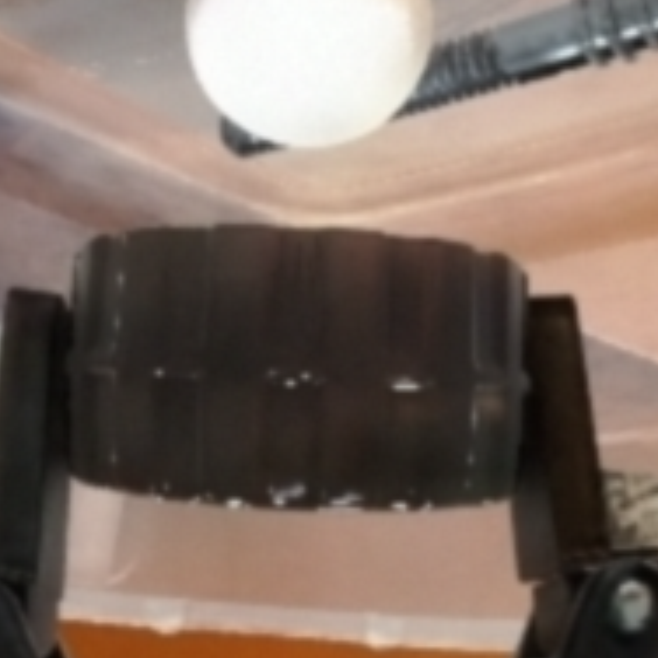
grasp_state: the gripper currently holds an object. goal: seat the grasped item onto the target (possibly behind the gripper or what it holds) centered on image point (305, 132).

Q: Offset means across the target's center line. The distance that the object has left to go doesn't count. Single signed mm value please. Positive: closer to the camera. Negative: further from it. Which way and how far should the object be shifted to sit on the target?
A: 6.1
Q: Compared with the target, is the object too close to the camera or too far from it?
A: Too far
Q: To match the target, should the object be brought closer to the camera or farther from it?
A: Closer
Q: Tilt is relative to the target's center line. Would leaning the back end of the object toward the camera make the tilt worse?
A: No
